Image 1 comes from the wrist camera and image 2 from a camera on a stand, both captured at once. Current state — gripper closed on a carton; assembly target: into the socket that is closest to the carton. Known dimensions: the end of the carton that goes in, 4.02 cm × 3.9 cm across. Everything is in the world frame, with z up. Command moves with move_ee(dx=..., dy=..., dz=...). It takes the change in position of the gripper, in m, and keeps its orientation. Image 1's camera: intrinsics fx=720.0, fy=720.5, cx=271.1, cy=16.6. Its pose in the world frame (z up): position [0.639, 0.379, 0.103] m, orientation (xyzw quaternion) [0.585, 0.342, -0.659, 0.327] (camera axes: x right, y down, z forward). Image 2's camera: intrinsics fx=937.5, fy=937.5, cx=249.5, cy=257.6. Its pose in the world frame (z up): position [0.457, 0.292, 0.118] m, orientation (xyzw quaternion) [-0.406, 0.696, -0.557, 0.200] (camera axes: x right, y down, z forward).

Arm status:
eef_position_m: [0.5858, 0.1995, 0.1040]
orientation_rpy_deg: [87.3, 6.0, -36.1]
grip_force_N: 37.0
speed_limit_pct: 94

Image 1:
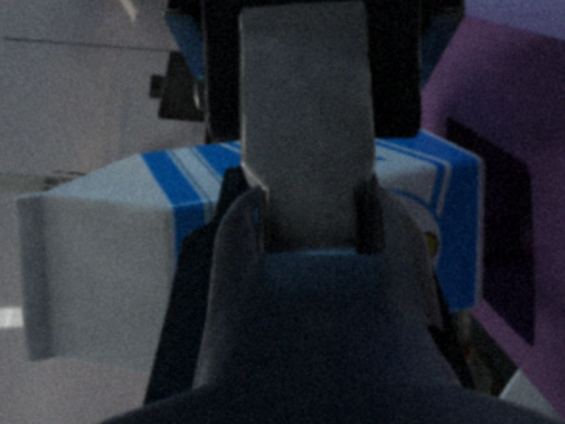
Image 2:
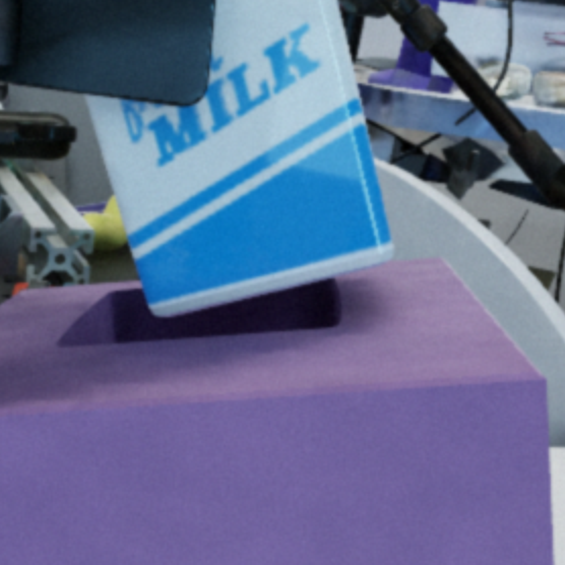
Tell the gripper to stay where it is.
move_ee(dx=0.0000, dy=0.0000, dz=0.0000)

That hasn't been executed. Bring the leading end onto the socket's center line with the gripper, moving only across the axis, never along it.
move_ee(dx=0.0081, dy=0.0087, dz=-0.0034)
